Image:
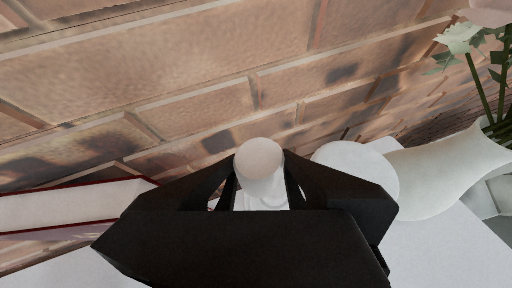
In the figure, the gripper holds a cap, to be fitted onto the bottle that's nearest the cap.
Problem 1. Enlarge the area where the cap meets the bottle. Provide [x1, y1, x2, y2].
[210, 130, 320, 240]
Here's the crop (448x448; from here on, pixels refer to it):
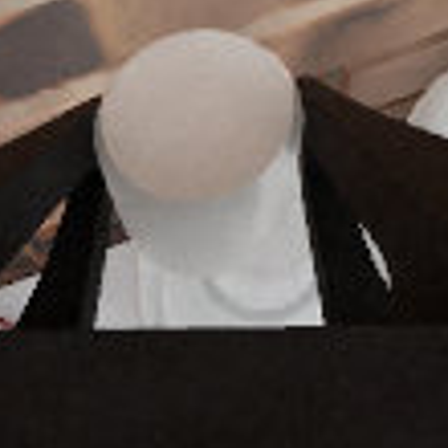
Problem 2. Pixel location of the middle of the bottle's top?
[261, 213]
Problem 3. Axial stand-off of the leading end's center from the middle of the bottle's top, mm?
Unclear from this far: about 13 to 28 mm. A closer look would settle it.
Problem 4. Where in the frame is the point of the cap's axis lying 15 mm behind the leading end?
[201, 149]
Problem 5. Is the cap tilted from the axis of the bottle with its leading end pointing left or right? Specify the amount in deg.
2 deg left
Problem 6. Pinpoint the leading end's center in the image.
[205, 184]
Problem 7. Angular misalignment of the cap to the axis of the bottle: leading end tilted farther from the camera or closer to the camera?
Closer
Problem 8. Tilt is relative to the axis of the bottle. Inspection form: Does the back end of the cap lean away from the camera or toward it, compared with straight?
The back end leans 4° away from the camera.
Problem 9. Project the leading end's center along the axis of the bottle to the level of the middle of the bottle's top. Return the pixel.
[212, 215]
